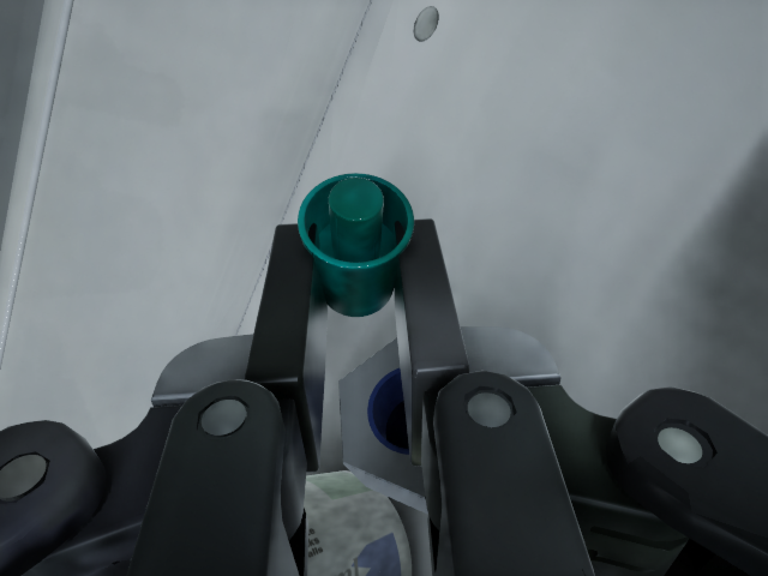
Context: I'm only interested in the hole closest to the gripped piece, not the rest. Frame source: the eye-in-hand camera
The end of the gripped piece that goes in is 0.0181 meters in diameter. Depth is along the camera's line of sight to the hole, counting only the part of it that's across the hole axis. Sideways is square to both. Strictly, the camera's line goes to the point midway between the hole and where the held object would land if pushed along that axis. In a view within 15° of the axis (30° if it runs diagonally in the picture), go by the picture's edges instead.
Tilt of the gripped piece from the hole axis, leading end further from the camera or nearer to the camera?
further
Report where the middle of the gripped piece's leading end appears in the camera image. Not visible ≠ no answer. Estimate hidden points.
(356, 283)
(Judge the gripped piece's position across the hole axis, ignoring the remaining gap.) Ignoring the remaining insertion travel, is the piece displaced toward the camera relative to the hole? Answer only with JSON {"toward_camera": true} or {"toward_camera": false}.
{"toward_camera": false}
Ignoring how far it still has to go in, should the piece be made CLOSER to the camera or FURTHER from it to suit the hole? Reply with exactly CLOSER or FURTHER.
CLOSER
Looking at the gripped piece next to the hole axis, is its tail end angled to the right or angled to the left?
right
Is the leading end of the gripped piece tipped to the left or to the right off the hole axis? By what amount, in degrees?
left, 11°
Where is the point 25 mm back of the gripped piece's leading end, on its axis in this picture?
(356, 209)
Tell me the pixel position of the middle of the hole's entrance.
(412, 407)
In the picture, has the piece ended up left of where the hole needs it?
Yes
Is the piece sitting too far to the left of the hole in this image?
Yes
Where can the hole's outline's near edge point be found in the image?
(428, 445)
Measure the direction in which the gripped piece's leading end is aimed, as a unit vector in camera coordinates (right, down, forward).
[-0.04, 0.47, 0.88]
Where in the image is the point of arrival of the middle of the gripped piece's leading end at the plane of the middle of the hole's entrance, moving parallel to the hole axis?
(383, 346)
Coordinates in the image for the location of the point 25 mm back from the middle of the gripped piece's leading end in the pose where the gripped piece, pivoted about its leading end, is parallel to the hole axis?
(321, 201)
